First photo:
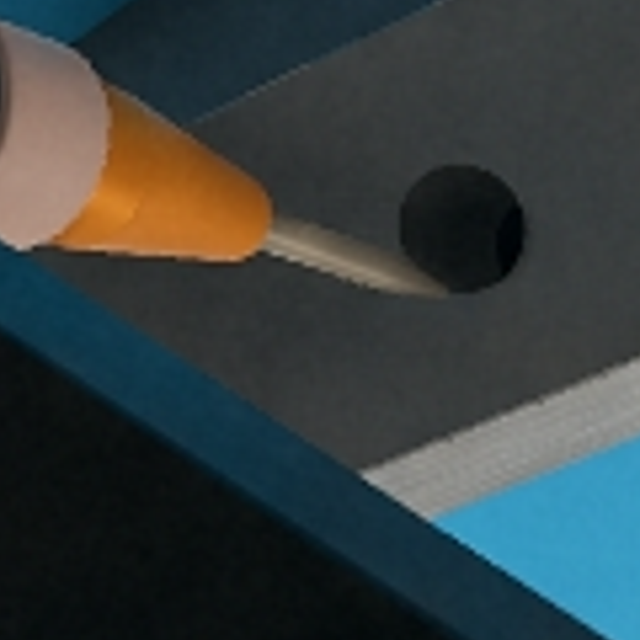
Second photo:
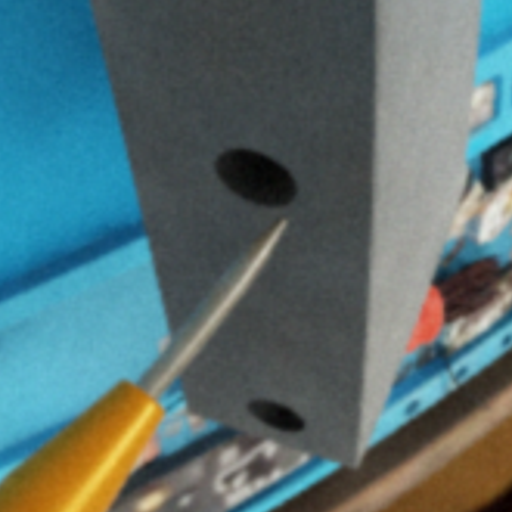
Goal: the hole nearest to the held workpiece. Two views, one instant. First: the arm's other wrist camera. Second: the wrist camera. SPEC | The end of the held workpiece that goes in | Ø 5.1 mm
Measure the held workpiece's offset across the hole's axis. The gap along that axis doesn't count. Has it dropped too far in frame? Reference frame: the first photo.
Yes

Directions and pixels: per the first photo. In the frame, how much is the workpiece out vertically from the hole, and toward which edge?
3.7 mm, toward the bottom edge
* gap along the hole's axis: 1.8 mm

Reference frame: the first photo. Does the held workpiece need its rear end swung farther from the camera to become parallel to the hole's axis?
no
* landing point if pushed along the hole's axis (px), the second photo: [291, 202]
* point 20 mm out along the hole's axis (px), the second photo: [147, 381]

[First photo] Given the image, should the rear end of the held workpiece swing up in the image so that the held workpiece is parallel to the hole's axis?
no

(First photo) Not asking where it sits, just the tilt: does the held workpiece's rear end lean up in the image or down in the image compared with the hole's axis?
up
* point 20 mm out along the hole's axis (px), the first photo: [344, 202]
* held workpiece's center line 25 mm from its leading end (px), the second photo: [87, 461]
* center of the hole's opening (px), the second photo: [255, 178]
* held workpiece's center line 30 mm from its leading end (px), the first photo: [87, 165]
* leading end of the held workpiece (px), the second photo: [283, 219]
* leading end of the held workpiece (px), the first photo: [442, 291]
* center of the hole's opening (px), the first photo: [461, 228]
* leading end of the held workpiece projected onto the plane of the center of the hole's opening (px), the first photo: [452, 292]

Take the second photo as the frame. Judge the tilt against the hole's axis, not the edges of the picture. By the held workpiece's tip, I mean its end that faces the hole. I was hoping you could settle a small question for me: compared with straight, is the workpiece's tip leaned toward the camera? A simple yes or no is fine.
Yes

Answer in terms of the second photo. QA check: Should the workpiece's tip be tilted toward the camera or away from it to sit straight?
The tip should be tilted 17.1° away from the camera.

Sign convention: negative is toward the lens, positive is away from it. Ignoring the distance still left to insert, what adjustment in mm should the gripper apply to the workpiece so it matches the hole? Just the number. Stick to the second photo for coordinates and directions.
-1.0

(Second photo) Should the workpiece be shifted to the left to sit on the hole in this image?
Yes

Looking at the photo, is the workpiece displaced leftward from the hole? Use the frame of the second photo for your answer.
No
